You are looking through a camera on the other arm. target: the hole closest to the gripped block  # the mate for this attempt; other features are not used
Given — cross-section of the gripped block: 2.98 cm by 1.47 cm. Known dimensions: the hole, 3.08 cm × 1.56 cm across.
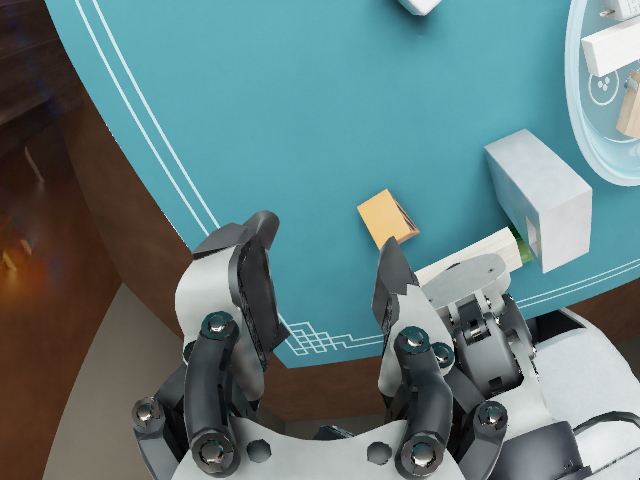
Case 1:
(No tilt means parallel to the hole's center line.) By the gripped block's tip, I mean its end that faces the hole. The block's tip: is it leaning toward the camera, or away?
toward
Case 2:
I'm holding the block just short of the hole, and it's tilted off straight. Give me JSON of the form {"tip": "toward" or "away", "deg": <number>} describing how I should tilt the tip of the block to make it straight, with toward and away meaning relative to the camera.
{"tip": "away", "deg": 4}
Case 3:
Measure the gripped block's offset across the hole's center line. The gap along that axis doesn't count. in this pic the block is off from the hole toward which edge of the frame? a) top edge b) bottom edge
b
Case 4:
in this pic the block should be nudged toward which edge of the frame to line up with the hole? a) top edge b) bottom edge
a
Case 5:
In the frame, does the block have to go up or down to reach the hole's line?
It has to go up in the frame.
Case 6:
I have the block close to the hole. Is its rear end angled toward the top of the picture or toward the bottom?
Bottom
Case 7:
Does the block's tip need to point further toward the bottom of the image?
Yes
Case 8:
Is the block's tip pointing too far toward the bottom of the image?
No
